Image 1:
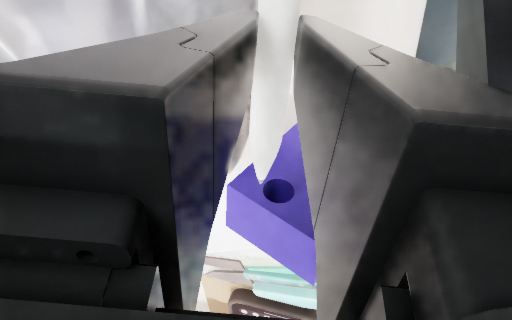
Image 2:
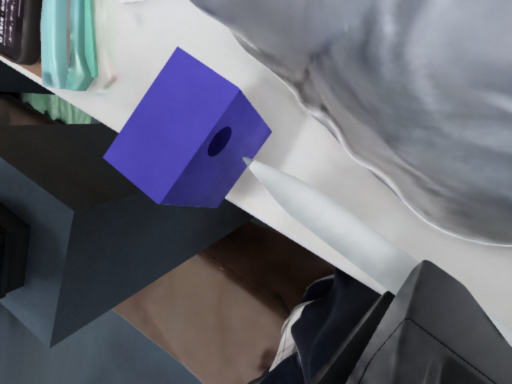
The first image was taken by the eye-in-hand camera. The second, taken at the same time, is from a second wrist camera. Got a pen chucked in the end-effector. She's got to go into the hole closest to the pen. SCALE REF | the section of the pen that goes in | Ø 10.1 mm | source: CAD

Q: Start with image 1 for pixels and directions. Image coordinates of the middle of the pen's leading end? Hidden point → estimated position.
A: (260, 183)
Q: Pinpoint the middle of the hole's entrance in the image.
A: (278, 190)
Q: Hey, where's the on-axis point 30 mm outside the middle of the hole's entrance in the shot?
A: (287, 132)
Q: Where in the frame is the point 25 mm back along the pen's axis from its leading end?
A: (266, 129)
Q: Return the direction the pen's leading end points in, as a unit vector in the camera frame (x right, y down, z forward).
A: [-0.06, 0.69, 0.72]
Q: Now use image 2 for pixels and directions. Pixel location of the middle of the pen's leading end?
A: (243, 157)
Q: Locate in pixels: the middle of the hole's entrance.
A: (219, 141)
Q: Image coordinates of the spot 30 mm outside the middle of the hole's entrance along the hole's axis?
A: (291, 194)
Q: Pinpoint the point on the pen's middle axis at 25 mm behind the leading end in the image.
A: (312, 209)
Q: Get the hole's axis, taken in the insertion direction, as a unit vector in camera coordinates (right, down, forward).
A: [-0.77, -0.59, 0.23]
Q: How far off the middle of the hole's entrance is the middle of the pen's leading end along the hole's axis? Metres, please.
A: 0.0139 m
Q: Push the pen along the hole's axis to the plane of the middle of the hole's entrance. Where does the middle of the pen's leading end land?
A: (207, 131)
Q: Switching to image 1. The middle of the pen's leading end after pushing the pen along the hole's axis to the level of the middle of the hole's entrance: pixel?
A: (258, 208)
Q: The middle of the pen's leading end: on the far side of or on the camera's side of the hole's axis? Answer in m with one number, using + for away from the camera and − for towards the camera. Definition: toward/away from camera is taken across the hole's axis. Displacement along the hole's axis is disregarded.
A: -0.0098
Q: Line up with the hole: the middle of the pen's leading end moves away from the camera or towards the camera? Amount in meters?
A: 0.0098 m away
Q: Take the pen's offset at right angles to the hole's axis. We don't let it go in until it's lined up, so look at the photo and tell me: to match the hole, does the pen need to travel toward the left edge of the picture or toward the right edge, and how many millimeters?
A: Toward the right edge, 6.7 mm
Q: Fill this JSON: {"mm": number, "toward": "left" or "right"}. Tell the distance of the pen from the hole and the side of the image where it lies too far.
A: {"mm": 6.7, "toward": "left"}
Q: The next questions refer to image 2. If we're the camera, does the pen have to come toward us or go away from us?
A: away from us
